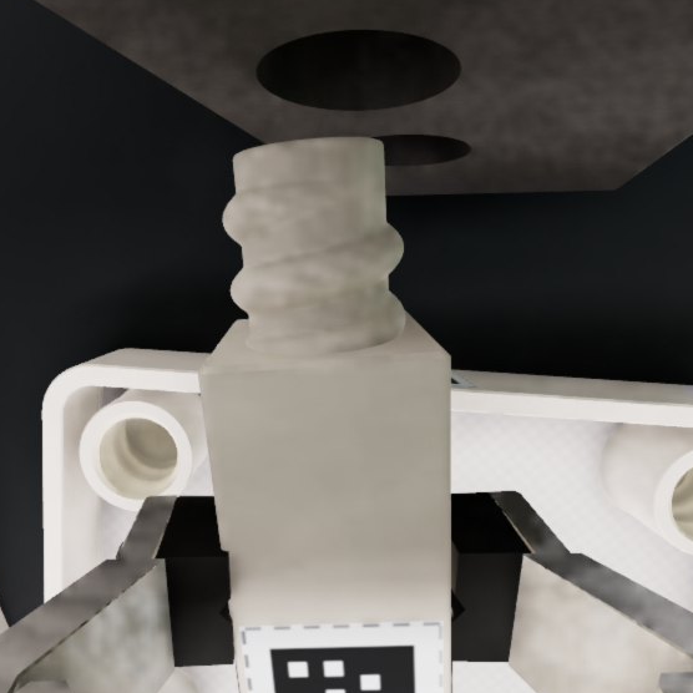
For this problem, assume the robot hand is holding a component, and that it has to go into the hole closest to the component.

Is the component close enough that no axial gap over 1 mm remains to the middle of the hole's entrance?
No
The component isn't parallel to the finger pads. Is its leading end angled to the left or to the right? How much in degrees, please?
Left, 1 deg
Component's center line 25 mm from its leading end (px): [319, 332]
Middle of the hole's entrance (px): [355, 78]
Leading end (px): [307, 149]
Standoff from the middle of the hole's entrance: 8.3 mm
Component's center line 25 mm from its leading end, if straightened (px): [299, 335]
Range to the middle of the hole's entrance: 7.3 cm
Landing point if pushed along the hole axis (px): [309, 83]
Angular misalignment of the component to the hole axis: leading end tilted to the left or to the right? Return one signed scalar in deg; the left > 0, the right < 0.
6
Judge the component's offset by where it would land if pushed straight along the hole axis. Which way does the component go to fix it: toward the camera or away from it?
Toward the camera, 1.8 mm.
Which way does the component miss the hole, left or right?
left
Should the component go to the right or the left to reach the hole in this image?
The right
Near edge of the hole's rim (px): [363, 29]
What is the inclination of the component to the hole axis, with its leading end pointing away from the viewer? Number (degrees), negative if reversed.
-7
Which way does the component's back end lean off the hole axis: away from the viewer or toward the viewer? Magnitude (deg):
Away, 7 deg
